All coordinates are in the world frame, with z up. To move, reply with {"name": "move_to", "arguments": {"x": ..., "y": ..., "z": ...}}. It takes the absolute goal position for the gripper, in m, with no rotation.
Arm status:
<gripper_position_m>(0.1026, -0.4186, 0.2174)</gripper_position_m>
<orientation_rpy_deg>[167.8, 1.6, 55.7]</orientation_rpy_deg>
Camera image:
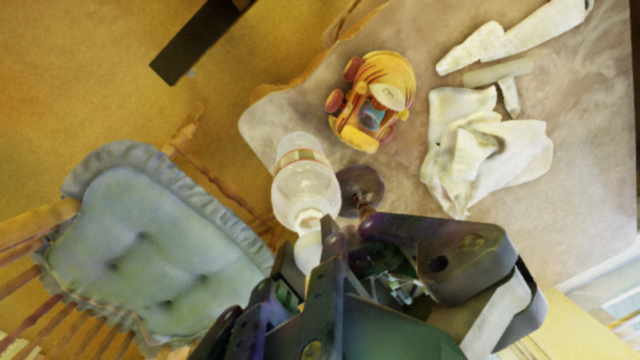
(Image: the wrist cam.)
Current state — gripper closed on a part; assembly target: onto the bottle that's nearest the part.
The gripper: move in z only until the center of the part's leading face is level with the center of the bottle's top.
{"name": "move_to", "arguments": {"x": 0.1026, "y": -0.4186, "z": 0.1878}}

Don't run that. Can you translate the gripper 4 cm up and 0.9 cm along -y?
{"name": "move_to", "arguments": {"x": 0.1026, "y": -0.4276, "z": 0.2574}}
